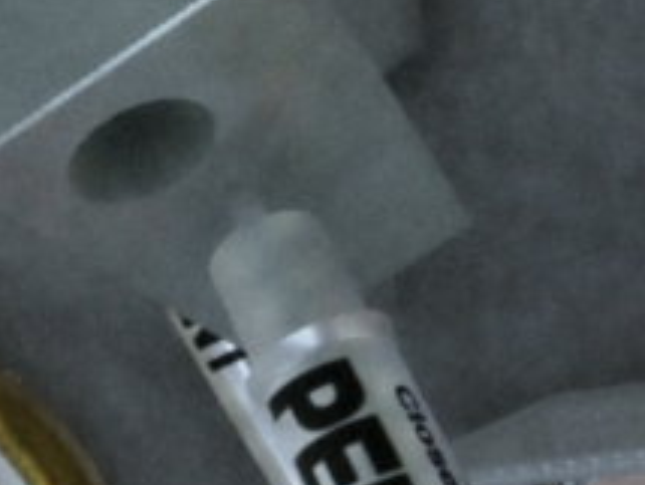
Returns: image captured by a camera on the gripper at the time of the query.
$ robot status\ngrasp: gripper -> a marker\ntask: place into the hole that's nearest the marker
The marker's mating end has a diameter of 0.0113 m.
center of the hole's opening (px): [143, 152]
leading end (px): [233, 184]
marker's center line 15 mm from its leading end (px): [294, 306]
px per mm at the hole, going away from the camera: 6.2
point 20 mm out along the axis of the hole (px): [235, 333]
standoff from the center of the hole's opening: 1.9 mm
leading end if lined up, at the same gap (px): [151, 168]
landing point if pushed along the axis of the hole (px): [225, 169]
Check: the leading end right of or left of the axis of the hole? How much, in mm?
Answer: 6.0 mm right
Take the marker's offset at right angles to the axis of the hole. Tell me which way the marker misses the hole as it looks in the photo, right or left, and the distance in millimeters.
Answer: Right, 6.0 millimeters
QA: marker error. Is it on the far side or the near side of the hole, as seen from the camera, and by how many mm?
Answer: Far side, 9.1 mm
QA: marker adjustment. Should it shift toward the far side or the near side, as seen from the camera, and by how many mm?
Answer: Near side, 9.1 mm
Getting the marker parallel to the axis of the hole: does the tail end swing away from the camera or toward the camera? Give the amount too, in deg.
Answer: 5° away
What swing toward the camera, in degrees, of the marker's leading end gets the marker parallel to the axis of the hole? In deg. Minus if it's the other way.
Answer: 5
